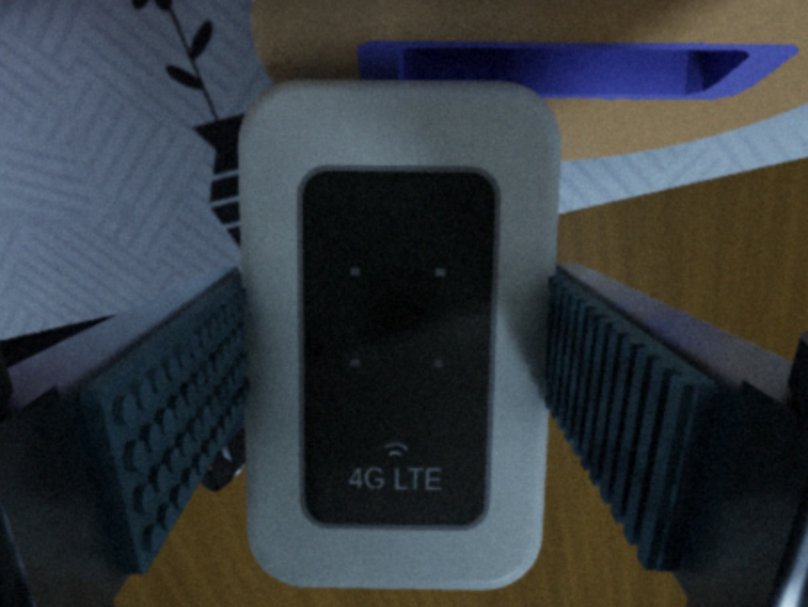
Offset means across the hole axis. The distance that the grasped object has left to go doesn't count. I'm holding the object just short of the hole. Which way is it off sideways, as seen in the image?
Left.
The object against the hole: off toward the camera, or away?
toward the camera
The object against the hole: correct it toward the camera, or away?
away
